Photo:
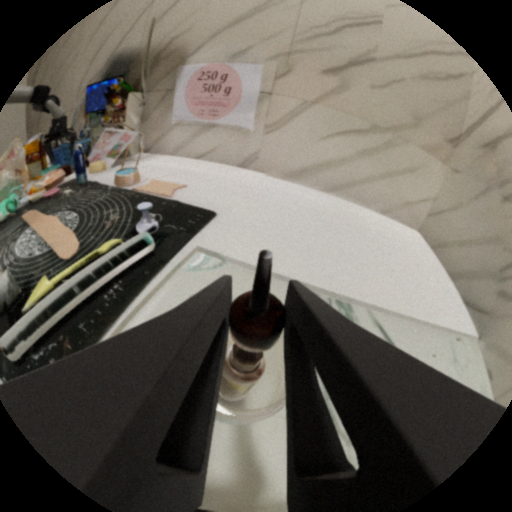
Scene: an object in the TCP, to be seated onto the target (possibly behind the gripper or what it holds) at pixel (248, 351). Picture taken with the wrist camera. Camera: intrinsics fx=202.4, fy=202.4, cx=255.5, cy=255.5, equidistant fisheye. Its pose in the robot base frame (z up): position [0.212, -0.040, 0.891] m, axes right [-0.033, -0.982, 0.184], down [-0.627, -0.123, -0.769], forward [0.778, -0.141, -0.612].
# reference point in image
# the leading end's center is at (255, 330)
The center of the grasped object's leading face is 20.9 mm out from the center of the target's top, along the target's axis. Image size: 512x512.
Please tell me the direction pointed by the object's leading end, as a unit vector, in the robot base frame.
[0.08, -0.12, -0.99]
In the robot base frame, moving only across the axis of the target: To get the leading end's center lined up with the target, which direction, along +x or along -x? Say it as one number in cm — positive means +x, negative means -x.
0.0
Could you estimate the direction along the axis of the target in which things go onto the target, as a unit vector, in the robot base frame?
[0.00, 0.00, -1.00]
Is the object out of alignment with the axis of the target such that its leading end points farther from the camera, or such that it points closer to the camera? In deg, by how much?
Farther, 7°
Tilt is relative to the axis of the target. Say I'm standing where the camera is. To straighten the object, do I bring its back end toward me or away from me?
Away
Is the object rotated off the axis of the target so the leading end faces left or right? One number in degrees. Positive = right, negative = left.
5
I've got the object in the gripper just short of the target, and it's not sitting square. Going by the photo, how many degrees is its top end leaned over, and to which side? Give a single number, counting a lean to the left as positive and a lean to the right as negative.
5°
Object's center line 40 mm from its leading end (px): (264, 260)
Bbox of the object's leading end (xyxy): [230, 309, 280, 353]
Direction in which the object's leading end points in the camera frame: [-0.06, 0.72, 0.69]
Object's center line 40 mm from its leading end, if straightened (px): (282, 253)
